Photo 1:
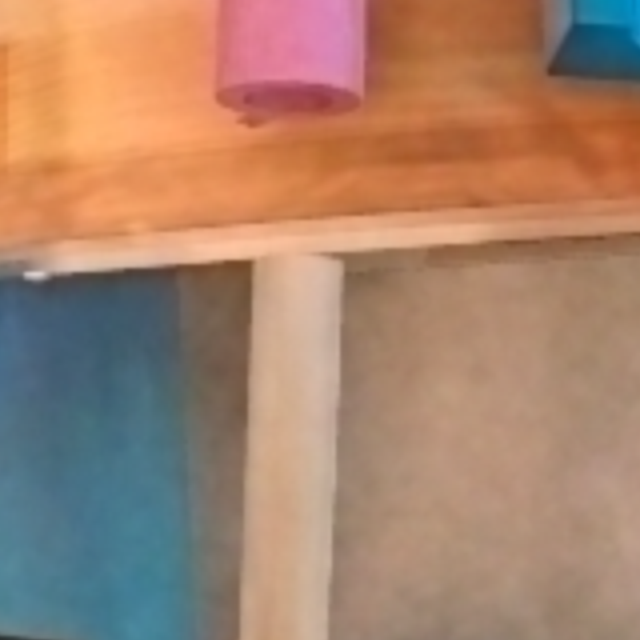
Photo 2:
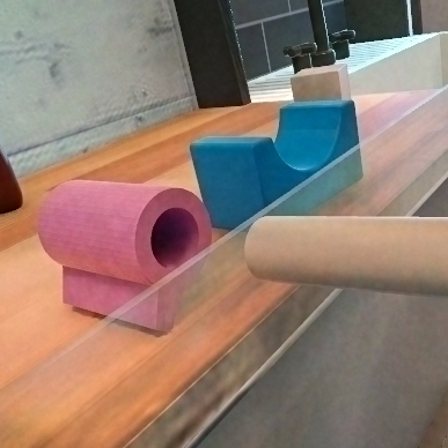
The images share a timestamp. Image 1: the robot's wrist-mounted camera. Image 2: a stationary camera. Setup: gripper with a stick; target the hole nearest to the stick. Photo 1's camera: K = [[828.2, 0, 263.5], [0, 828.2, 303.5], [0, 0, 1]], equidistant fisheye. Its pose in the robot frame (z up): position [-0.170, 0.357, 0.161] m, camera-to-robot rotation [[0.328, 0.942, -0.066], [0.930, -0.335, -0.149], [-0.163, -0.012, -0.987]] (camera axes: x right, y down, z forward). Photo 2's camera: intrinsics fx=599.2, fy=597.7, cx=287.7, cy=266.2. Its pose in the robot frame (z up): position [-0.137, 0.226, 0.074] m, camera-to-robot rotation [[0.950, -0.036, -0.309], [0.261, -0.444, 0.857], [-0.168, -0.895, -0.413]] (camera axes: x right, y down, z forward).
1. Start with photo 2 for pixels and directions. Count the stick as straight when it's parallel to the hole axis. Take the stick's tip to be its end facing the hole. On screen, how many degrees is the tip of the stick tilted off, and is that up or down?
4°, down
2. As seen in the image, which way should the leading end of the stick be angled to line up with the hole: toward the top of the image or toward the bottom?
top
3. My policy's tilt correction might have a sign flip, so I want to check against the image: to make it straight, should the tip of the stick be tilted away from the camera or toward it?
The tip should be tilted toward the camera.
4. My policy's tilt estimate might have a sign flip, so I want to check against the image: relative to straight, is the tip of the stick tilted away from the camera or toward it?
The tip is tilted away from the camera.
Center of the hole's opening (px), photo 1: (288, 101)
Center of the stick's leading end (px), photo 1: (298, 259)
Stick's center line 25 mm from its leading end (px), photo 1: (292, 407)
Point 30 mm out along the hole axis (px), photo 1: (282, 273)
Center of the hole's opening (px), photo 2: (175, 238)
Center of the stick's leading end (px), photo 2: (265, 248)
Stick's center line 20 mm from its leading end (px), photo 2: (337, 252)
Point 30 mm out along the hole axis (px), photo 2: (266, 252)
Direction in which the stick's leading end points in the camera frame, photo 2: [-0.78, -0.06, 0.63]
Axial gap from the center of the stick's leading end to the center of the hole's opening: 27.6 mm
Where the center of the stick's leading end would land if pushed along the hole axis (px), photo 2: (183, 237)
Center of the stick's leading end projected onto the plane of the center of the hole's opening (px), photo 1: (303, 101)
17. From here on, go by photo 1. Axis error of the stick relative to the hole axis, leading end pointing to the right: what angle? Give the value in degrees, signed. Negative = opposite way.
0
